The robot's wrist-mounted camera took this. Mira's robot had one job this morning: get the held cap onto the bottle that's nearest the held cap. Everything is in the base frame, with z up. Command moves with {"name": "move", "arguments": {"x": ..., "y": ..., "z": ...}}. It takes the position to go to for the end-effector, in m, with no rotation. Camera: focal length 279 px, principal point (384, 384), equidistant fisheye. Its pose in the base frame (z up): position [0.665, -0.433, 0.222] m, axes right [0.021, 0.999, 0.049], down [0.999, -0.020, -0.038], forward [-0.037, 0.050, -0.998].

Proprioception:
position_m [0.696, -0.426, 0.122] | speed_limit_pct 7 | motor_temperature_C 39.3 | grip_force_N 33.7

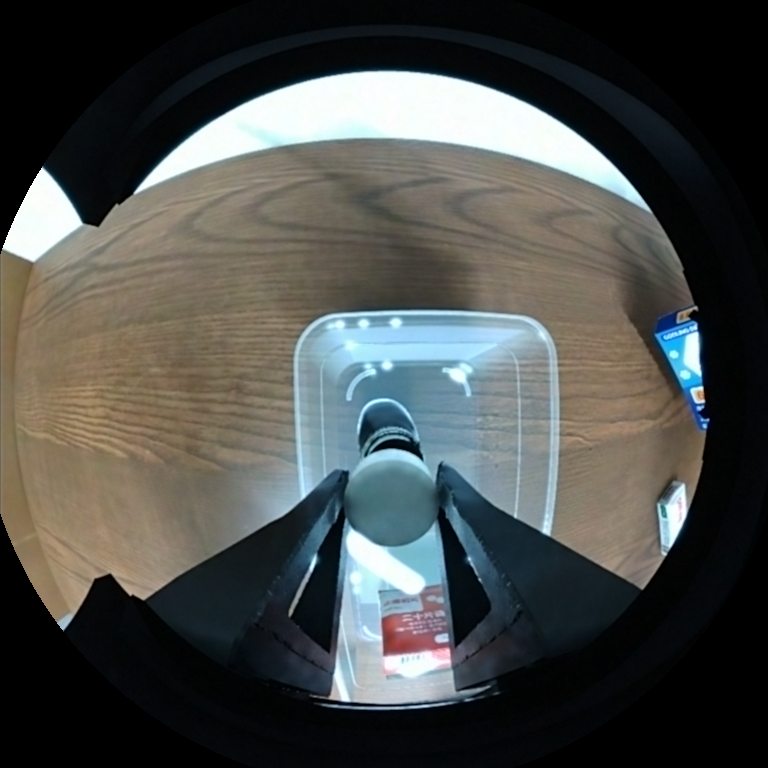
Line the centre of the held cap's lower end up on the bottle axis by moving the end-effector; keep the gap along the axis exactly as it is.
{"name": "move", "arguments": {"x": 0.693, "y": -0.423, "z": 0.122}}
